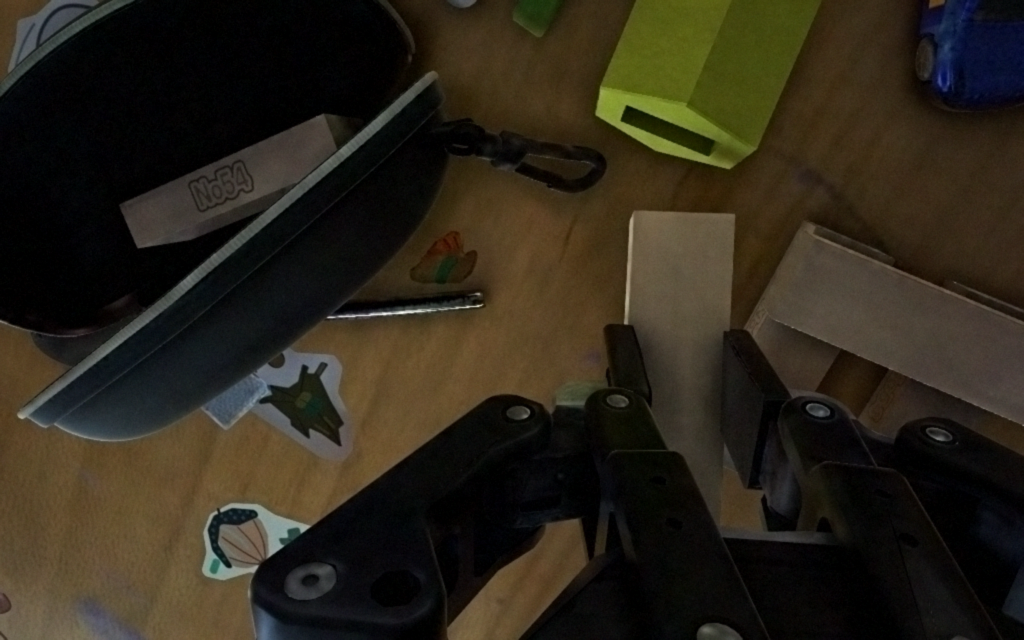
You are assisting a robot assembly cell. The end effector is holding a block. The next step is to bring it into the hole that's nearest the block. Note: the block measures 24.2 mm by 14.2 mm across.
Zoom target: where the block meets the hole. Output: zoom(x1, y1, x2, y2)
zoom(380, 40, 900, 560)
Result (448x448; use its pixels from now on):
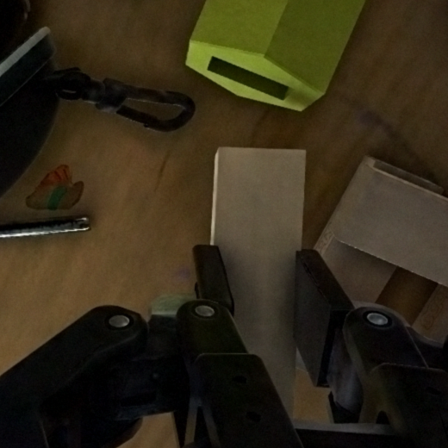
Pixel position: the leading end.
(258, 152)
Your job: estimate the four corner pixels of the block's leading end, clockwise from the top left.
(218, 146), (306, 149), (295, 158), (215, 155)
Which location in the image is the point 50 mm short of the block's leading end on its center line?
(249, 323)
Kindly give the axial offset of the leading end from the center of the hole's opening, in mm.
19 mm
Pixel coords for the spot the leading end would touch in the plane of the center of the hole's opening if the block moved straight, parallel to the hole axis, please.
(284, 93)
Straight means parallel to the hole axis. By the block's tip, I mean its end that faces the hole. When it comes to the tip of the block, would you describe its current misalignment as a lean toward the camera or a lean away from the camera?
Away
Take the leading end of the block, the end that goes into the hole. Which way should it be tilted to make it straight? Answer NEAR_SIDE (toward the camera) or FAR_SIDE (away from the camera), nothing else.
NEAR_SIDE
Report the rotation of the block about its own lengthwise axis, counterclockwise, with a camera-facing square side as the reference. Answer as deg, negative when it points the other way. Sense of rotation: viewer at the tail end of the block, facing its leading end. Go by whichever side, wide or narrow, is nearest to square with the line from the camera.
-8
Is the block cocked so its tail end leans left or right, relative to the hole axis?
right
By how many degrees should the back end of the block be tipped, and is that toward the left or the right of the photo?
20°, toward the left.
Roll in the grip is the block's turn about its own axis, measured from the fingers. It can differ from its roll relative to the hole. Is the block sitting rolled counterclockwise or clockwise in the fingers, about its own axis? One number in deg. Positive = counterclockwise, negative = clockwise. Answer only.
4
